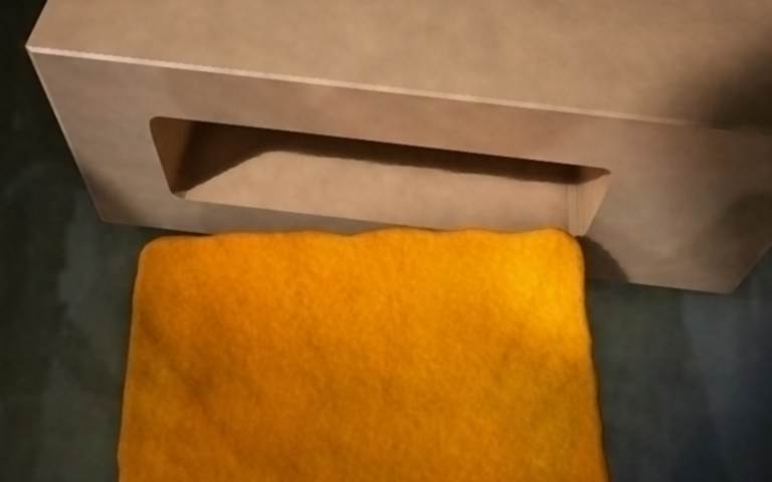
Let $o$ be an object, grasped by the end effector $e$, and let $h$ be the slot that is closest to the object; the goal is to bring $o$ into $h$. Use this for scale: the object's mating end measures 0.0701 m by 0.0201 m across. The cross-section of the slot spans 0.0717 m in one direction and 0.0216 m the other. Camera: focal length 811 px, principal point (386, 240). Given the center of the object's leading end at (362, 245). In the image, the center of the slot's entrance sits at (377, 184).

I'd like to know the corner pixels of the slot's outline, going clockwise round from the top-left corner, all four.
(145, 114), (616, 168), (580, 245), (170, 198)
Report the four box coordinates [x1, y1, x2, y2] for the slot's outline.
[145, 114, 616, 245]
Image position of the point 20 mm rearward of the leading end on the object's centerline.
(364, 363)
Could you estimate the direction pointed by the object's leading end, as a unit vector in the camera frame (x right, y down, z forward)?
[-0.03, -0.93, 0.36]
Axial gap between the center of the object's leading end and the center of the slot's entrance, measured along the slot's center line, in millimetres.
6.3 mm
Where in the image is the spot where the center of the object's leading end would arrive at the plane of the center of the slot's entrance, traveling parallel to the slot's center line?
(366, 214)
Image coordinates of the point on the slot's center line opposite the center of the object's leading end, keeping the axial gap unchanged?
(372, 215)
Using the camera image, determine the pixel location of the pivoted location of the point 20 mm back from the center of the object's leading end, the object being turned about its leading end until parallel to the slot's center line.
(346, 354)
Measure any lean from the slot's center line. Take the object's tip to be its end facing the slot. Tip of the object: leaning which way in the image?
Left
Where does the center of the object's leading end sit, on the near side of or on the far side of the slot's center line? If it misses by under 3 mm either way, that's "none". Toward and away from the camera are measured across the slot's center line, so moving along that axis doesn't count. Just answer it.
far side
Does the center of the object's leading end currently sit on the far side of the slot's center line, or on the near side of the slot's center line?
far side
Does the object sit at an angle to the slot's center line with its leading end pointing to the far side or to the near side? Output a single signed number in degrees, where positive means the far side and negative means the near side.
-11.4
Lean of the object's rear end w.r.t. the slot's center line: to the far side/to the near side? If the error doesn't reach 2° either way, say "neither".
far side
